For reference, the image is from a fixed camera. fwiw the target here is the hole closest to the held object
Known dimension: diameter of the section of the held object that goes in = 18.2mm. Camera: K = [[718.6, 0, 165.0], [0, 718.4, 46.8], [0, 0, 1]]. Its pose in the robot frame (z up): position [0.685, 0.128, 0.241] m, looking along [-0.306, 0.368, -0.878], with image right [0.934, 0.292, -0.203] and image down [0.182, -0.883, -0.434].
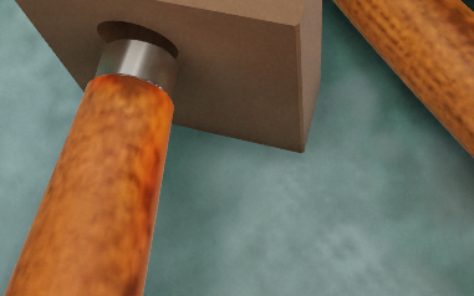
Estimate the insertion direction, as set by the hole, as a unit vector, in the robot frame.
[0.00, 1.00, 0.00]

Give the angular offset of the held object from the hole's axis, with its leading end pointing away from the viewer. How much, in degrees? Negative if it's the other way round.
8

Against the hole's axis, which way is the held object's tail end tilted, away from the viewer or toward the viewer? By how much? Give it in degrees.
Toward, 8 degrees

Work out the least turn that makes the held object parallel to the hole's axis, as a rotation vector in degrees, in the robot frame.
[7, 0, -6]

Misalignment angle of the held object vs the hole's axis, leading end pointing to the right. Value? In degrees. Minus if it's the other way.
-3

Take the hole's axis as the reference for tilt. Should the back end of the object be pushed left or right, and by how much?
Left, 3°

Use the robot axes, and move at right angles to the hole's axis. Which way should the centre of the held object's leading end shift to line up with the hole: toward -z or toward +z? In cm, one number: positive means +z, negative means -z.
0.01

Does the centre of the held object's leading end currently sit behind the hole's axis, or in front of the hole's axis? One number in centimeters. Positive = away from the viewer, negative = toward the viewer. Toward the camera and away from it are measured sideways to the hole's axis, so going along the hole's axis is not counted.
-0.06

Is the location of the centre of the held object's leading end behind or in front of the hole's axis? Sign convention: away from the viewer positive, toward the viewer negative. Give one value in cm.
-0.06

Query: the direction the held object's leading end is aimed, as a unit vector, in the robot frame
[-0.10, 0.99, -0.12]
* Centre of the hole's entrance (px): (137, 41)
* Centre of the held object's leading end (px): (142, 54)
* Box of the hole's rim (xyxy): [96, 20, 178, 61]
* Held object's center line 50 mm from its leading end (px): (81, 274)
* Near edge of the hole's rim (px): (142, 26)
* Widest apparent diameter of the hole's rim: 86 px
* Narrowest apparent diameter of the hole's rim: 31 px
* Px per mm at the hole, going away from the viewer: 1.6
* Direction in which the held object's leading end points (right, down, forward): [0.22, -0.84, 0.50]
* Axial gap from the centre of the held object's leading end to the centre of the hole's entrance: 0.28 cm
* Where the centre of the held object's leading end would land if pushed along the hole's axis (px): (146, 43)
